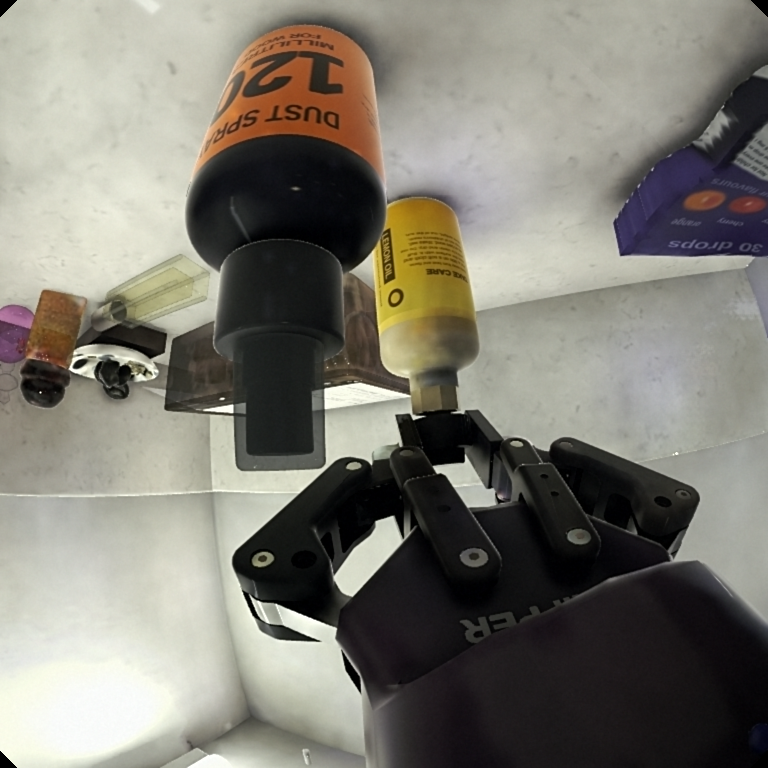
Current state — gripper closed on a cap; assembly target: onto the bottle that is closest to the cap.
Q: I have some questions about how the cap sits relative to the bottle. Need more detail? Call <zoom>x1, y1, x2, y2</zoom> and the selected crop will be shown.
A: <zoom>390, 380, 500, 490</zoom>
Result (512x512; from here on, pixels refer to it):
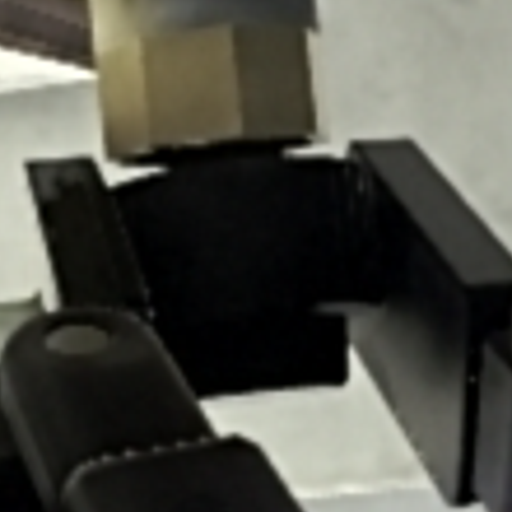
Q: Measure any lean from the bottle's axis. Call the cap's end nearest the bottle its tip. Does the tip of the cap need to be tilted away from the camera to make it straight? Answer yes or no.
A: no
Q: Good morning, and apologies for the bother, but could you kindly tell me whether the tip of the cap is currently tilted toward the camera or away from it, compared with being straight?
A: Away
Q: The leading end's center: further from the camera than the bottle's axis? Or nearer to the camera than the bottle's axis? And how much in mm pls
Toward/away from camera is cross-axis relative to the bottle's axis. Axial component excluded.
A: Can't tell exactly from this view: probably between 3.0 mm nearer and 13.0 mm further. I'd look again from closer, or from another side.
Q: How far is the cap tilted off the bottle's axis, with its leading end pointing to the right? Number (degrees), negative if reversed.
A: -1
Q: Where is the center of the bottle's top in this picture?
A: x=218, y=152
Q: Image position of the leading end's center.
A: x=229, y=186
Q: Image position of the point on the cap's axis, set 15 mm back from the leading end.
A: x=246, y=340
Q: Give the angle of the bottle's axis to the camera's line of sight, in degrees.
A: 83
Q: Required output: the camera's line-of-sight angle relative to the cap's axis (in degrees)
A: 79
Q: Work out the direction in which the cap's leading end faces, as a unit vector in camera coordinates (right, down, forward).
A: [-0.08, -0.95, 0.29]
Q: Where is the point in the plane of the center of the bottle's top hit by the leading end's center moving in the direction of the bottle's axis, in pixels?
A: x=225, y=152
